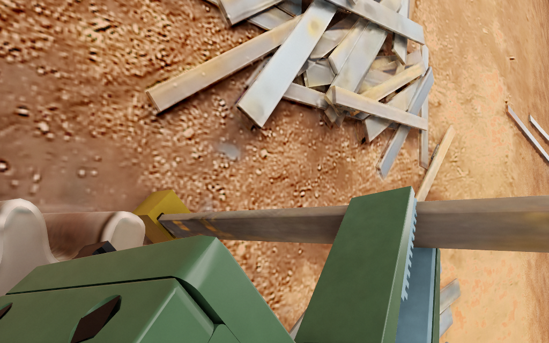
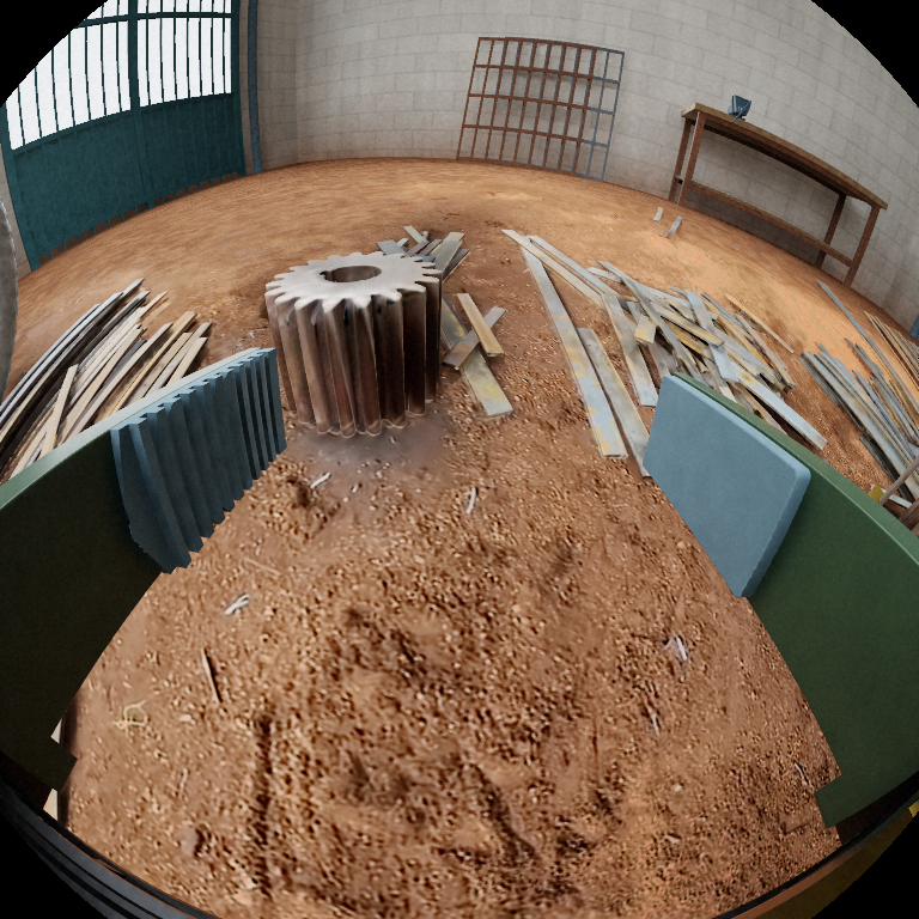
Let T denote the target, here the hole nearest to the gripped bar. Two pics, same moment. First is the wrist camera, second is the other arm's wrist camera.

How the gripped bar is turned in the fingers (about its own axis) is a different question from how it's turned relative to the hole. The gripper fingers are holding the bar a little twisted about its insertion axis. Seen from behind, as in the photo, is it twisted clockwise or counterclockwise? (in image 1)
Counterclockwise

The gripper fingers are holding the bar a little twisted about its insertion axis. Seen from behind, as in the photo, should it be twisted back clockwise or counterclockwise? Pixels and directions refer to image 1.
Clockwise

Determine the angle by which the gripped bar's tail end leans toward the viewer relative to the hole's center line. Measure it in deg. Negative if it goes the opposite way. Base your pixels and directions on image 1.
1

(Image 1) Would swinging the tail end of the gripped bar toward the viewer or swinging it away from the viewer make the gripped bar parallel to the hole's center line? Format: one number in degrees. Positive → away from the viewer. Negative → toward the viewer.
1

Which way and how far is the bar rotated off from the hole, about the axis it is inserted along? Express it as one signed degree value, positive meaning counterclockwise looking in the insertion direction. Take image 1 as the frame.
+6°

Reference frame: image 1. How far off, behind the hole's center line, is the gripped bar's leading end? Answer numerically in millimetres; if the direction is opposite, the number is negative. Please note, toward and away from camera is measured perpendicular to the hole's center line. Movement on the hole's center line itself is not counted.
0.6
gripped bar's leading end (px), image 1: (170, 226)
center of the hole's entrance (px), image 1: (168, 225)
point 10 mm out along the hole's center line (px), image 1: (175, 225)
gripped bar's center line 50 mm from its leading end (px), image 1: (209, 226)
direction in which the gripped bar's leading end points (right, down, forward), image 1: [-0.70, 0.11, 0.70]
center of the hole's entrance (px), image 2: (879, 503)
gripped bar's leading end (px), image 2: (880, 502)
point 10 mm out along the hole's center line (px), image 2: (883, 498)
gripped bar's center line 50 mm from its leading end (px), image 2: (901, 480)
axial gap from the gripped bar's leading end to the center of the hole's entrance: 1.8 mm
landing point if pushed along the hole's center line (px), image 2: (879, 502)
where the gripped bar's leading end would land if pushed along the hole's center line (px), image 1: (169, 226)
